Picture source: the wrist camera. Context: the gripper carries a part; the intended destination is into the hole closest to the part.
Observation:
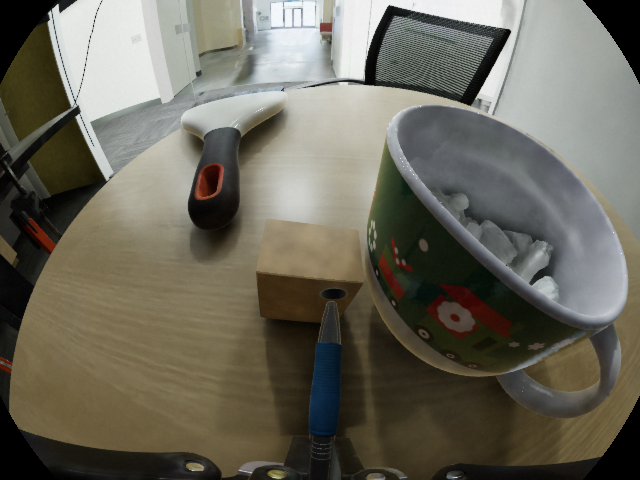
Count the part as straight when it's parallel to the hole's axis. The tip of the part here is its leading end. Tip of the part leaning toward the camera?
Yes
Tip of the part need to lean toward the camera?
No
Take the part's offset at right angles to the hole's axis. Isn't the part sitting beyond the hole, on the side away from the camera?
Yes
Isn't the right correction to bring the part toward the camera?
Yes
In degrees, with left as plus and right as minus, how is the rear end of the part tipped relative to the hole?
+5°
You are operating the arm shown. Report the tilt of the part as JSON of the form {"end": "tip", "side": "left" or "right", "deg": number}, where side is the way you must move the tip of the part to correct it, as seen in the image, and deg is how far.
{"end": "tip", "side": "left", "deg": 5}
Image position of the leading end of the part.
(331, 302)
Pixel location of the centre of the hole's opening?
(333, 294)
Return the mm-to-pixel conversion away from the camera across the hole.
1.1
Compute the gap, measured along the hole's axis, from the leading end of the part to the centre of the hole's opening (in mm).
1.7 mm
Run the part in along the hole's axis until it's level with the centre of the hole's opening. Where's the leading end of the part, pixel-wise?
(331, 298)
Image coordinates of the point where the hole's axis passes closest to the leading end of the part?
(333, 298)
